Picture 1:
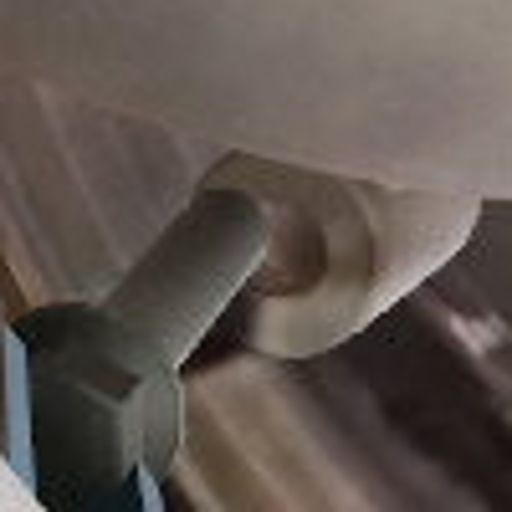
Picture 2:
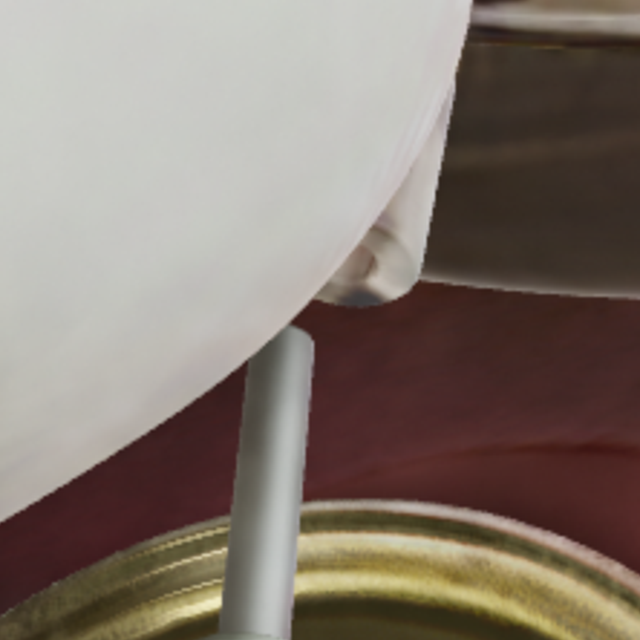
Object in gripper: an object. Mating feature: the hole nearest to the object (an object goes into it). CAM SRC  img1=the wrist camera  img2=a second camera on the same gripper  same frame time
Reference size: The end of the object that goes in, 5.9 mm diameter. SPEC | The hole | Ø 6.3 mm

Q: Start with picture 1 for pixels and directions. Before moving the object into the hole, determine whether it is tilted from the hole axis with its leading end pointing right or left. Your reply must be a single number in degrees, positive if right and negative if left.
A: -6
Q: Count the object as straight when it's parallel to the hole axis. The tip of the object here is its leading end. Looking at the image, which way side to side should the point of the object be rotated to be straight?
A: Right
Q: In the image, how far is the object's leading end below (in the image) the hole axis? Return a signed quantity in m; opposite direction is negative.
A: -0.0045
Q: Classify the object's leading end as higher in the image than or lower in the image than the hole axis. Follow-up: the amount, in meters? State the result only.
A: higher, 0.0045 m
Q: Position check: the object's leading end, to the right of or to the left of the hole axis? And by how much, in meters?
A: right, 0.0005 m
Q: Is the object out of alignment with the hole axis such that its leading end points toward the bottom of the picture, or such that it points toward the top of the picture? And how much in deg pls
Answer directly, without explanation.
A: up, 4°
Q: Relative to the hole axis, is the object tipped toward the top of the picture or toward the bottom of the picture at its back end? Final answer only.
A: down
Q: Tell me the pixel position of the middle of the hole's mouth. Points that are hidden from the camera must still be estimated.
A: (278, 253)
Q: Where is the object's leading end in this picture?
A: (226, 228)
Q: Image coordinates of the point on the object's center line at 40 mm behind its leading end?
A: (49, 443)
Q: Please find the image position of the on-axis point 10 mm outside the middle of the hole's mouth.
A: (230, 288)
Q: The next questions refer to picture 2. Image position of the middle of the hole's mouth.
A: (342, 262)
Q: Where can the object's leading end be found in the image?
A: (282, 340)
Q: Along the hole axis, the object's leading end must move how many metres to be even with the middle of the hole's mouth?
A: 0.0118 m
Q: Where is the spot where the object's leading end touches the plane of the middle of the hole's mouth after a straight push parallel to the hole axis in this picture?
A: (304, 241)
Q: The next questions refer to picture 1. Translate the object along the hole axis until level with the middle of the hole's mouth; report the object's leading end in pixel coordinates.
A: (284, 189)
